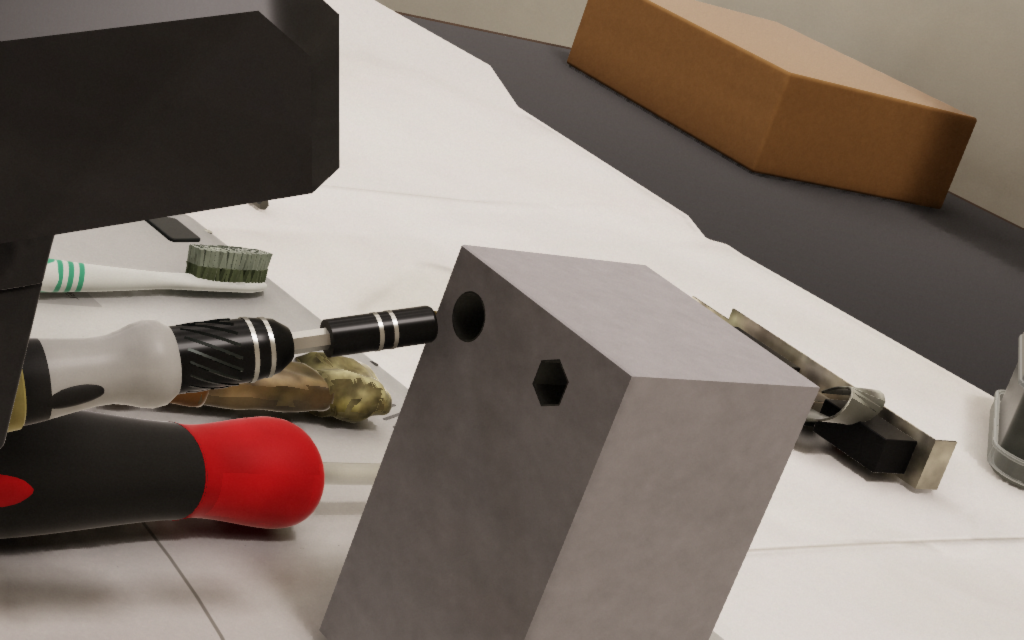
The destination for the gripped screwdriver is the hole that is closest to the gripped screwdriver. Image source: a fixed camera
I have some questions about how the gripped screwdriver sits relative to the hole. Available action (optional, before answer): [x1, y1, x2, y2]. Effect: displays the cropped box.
[220, 200, 520, 500]
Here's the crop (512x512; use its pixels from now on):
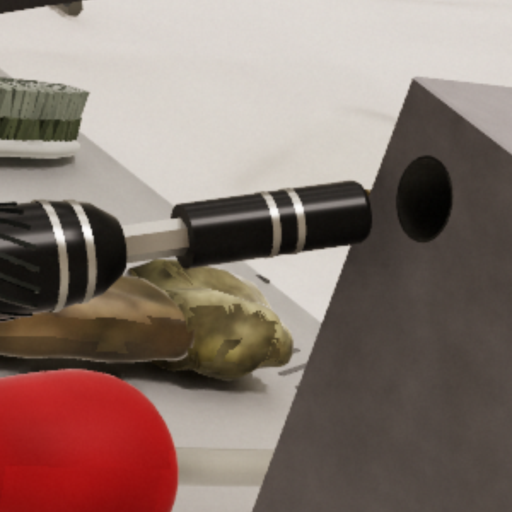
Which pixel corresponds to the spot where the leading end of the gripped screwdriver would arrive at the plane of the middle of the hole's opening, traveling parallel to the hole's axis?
[417, 215]
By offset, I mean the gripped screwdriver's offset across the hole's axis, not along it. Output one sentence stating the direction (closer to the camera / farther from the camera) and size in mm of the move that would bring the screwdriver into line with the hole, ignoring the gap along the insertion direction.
Move it 0.9 mm closer to the camera.
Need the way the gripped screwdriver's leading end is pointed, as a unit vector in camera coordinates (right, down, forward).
[0.89, -0.13, 0.43]
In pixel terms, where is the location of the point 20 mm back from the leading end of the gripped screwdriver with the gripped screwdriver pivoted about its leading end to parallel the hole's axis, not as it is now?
[203, 199]
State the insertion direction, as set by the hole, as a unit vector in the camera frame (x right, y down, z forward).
[0.75, 0.06, 0.66]
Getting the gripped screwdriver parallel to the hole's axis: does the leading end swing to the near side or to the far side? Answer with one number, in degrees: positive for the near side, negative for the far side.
-15.7
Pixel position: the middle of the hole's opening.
[424, 199]
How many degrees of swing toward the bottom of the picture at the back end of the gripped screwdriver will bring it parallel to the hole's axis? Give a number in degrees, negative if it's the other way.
-11.6
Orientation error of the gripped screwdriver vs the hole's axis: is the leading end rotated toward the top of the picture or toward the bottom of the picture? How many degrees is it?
up, 11.6°
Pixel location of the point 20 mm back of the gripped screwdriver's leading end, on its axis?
[177, 237]
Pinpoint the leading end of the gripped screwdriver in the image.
[359, 211]
